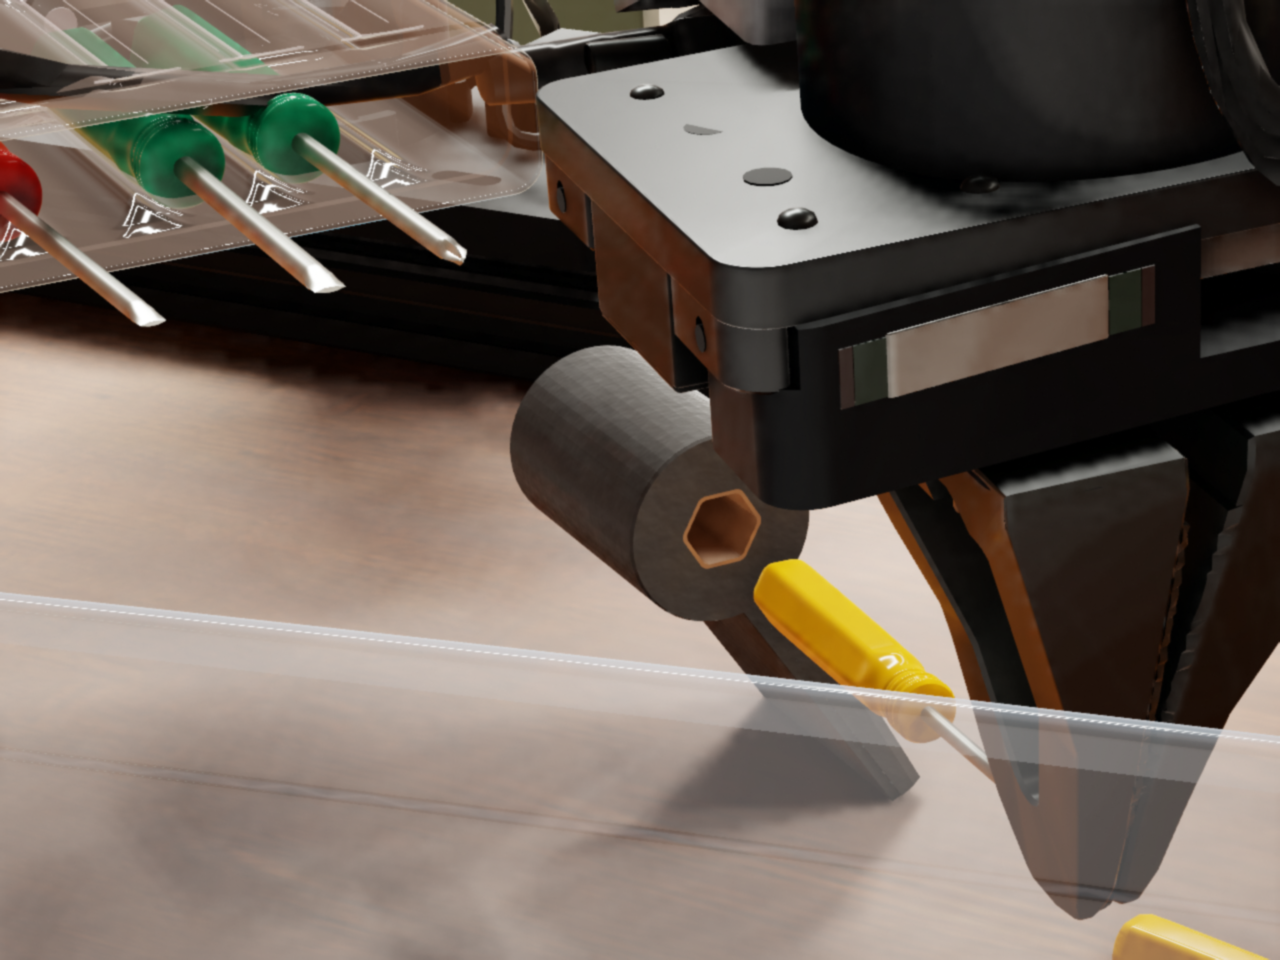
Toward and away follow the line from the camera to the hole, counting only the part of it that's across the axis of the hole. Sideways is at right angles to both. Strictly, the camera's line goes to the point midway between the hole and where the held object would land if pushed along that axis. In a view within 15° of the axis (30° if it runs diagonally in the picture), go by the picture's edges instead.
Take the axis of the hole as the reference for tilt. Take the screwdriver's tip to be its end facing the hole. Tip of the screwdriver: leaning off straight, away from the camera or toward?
Away
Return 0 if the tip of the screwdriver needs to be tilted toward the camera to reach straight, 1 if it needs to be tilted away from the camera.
0
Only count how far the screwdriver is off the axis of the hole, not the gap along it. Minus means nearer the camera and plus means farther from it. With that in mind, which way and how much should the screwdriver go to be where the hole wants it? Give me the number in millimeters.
-2.1 mm
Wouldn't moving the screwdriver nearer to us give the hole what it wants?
Yes
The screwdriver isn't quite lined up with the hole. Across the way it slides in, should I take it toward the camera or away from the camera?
toward
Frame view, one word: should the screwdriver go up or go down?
up
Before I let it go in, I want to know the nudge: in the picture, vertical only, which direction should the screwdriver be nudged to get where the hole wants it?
Up
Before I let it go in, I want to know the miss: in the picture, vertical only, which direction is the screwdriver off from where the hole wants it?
Down
